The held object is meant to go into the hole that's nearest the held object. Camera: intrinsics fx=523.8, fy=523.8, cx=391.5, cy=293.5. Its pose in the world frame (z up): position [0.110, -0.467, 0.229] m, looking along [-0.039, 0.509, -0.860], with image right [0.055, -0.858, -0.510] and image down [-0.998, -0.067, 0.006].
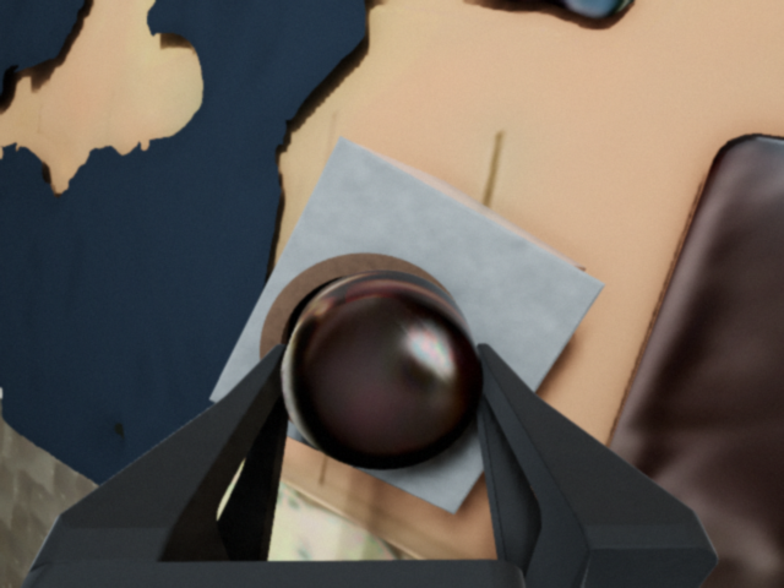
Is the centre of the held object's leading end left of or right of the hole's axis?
right
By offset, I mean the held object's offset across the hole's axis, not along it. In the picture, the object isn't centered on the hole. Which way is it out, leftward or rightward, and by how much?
Rightward, 5.2 mm
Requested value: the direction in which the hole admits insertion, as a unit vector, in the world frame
[0.21, 0.52, -0.83]
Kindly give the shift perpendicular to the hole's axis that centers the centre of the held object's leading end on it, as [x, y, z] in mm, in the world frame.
[-5.5, 5.1, 1.8]
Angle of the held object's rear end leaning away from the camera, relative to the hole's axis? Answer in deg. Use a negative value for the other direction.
7
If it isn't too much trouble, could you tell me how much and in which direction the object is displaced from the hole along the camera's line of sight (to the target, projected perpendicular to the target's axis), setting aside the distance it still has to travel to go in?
5.7 mm toward the camera
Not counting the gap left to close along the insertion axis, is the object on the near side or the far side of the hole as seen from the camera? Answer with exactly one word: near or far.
near
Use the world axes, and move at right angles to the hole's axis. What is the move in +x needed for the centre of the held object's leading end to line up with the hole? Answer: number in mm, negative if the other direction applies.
-5.5
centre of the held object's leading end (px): (382, 353)
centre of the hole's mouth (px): (365, 356)
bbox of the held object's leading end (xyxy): [292, 268, 472, 429]
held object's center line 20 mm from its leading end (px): (381, 389)
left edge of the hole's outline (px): (279, 352)
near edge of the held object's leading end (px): (388, 268)
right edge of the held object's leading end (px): (472, 358)
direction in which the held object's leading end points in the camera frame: [-0.01, -0.36, 0.93]
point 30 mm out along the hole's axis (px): (361, 398)
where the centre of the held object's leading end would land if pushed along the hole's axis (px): (382, 341)
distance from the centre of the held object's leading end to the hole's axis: 7.7 mm
